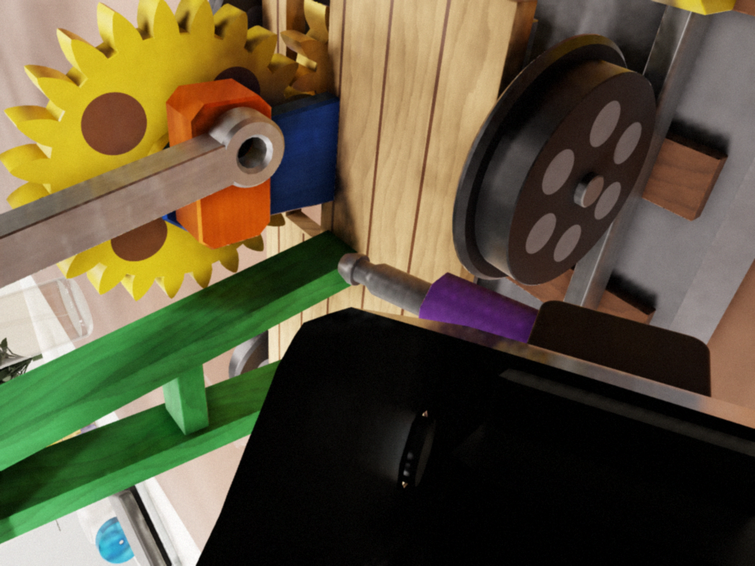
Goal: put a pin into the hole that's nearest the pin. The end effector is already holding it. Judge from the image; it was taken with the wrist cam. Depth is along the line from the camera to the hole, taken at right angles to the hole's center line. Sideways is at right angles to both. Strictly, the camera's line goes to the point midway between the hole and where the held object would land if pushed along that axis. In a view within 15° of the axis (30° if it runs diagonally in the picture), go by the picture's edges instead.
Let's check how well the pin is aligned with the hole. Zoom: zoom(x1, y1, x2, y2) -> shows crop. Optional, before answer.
zoom(150, 110, 470, 430)
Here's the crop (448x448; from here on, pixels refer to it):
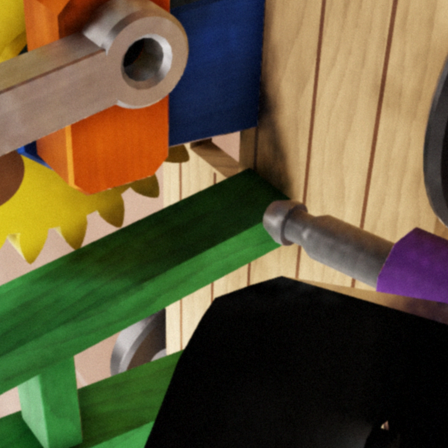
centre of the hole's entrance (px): (146, 62)
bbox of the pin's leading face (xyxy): [259, 196, 284, 233]
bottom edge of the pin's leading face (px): (263, 232)
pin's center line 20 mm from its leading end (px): (401, 273)
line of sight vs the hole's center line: 39 deg
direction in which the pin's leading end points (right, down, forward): [-0.80, -0.36, 0.47]
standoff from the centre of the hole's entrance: 28.2 mm
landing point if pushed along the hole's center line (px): (154, 123)
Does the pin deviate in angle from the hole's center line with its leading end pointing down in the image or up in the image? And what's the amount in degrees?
down, 11 deg
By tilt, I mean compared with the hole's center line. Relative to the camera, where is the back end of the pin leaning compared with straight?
Away from the camera
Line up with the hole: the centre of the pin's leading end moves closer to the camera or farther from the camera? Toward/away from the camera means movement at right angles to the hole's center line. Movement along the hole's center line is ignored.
closer
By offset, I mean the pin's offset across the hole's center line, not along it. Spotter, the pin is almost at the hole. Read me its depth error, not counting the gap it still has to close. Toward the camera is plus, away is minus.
-8.0 mm
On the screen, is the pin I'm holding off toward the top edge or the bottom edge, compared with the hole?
bottom
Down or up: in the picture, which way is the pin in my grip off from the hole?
down
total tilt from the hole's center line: 13 deg
